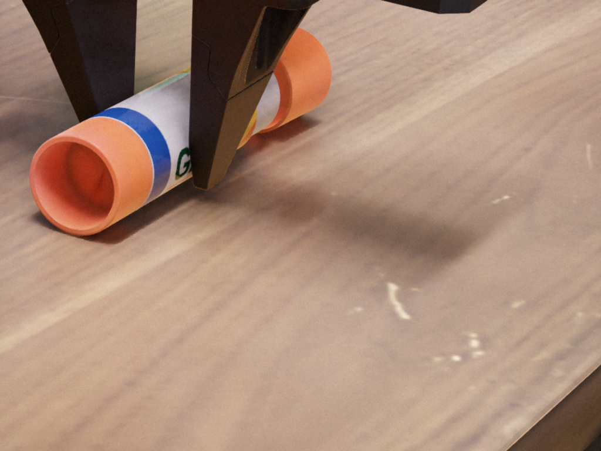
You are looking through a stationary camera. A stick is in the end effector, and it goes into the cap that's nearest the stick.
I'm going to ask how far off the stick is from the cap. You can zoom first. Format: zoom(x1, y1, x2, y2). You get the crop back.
zoom(40, 0, 350, 310)
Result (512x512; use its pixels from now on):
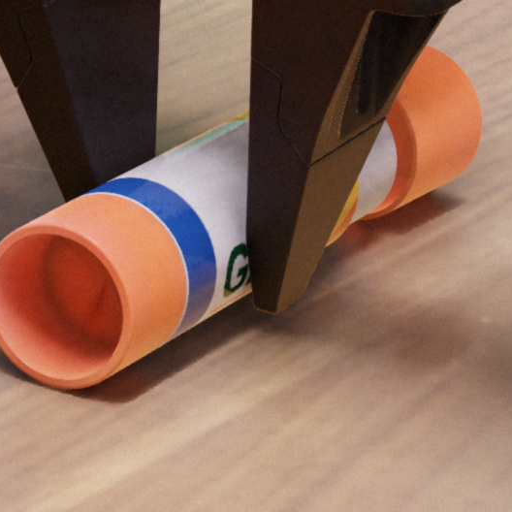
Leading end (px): (334, 152)
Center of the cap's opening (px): (350, 145)
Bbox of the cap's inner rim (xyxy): [288, 74, 413, 215]
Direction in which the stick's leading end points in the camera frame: [0.42, -0.30, 0.86]
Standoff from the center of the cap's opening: 5 mm
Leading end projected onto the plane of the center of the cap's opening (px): (348, 145)
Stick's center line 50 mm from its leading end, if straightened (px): (177, 223)
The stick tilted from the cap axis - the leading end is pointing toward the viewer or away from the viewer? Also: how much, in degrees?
Away, 4°
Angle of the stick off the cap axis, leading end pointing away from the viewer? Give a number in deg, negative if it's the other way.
4
